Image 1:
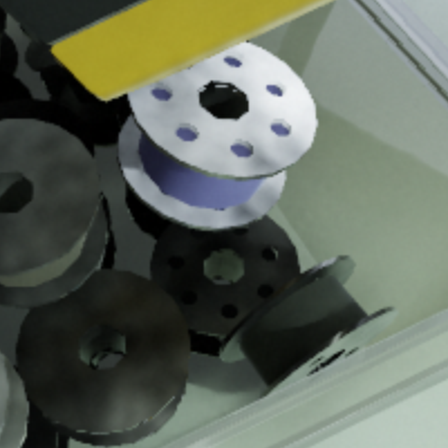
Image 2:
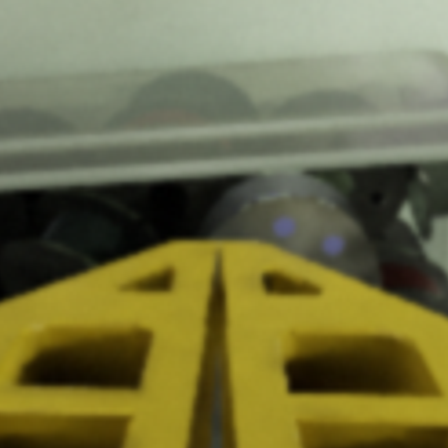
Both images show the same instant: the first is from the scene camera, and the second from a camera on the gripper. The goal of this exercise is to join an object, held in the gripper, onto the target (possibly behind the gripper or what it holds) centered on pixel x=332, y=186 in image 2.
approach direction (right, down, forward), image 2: [0.01, -0.36, 0.93]
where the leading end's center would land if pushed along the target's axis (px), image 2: [274, 191]
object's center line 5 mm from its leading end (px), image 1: [213, 128]
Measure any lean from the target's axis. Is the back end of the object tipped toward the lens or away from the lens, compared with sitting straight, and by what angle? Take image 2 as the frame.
Toward the lens, 13°
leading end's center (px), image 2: [281, 253]
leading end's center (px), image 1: [201, 160]
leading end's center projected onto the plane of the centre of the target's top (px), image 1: [196, 224]
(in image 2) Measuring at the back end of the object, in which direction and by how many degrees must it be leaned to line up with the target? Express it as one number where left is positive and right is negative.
+3°
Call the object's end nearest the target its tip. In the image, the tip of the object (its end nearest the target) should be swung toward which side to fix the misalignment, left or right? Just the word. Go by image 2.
right
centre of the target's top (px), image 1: [224, 266]
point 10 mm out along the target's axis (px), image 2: [342, 229]
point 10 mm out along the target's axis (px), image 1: [232, 226]
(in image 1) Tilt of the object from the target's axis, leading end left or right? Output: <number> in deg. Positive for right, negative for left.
-12
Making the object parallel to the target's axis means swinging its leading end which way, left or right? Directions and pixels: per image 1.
right
